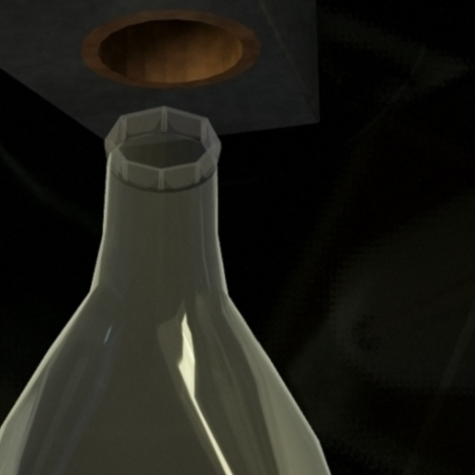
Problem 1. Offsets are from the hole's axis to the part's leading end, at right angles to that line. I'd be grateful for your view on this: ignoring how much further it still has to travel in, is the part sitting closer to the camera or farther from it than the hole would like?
farther

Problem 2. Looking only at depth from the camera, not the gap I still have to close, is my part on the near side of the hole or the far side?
It's on the far side.

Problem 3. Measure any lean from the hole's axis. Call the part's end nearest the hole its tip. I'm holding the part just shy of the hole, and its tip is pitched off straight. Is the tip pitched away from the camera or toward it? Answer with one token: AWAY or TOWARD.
AWAY

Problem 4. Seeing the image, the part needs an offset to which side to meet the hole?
The right
